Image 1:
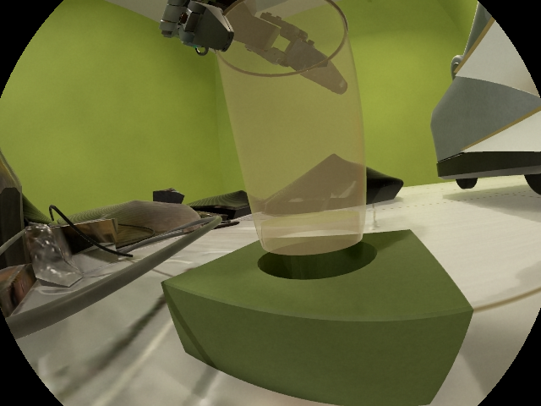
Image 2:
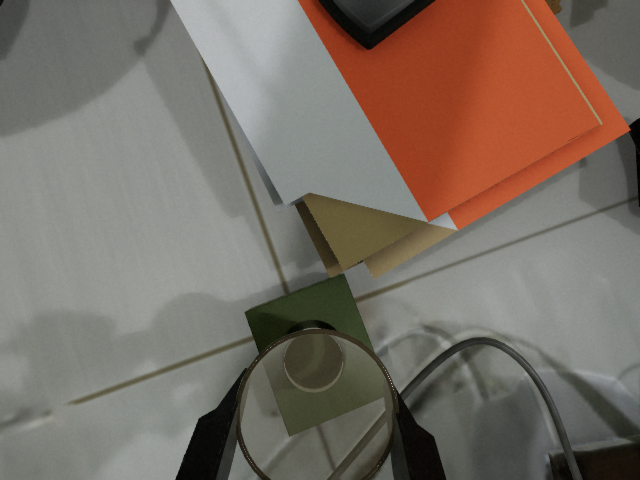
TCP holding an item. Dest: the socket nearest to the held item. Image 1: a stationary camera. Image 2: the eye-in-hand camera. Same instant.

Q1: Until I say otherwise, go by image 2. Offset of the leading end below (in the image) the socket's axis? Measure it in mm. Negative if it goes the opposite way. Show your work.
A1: Leading end at (313, 358), socket at (312, 354)
Gap along the axis ≈ 6.2 mm
Pushed straight in, it lands at (313, 356)
Its miss has a component of 1.5 px down in the image
Scale that way ≈ 1.51 px/mm
Offset = 1.5 / 1.51 = 1.0 mm
So: 1.0

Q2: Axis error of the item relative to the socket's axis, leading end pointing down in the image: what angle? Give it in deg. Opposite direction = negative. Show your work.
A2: Leading end at (313, 358)
50 mm back along its center line: (315, 380)
If it were straight, that would be at (315, 381)
The difference has a component of 0.2 px up in the image
At about 1.98 px/mm, that's 0.2 / 1.98 = 0.1 mm
Its rear end leans asin(0.1 / 50) = 0° that way
So: 0

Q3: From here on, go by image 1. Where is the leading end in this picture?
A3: (312, 239)

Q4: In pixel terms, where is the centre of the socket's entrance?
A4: (316, 254)

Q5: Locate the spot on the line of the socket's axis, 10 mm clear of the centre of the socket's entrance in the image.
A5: (314, 229)

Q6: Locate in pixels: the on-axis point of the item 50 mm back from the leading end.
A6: (296, 115)

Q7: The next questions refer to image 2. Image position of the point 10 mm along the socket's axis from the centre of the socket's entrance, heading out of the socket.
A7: (312, 358)

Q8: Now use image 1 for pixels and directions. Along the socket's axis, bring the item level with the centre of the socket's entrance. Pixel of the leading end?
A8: (313, 254)
